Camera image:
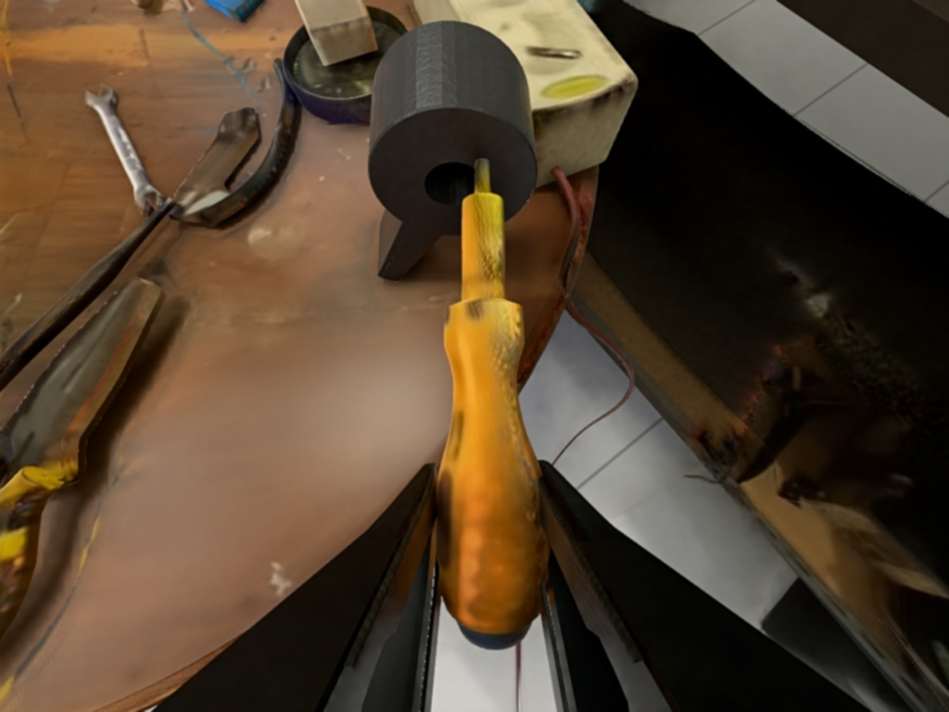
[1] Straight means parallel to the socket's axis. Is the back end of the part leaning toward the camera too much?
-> No

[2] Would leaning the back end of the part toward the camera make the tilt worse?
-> No

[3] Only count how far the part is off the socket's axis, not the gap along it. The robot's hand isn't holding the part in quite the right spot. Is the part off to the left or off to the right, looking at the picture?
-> It's off to the right.

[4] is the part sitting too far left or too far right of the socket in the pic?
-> too far right

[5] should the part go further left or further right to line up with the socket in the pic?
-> further left

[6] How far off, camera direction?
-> 8.9 mm too close to the camera.

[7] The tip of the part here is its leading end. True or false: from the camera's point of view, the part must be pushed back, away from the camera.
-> True

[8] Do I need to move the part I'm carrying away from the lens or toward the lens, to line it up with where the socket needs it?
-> I need to move it away from the lens.
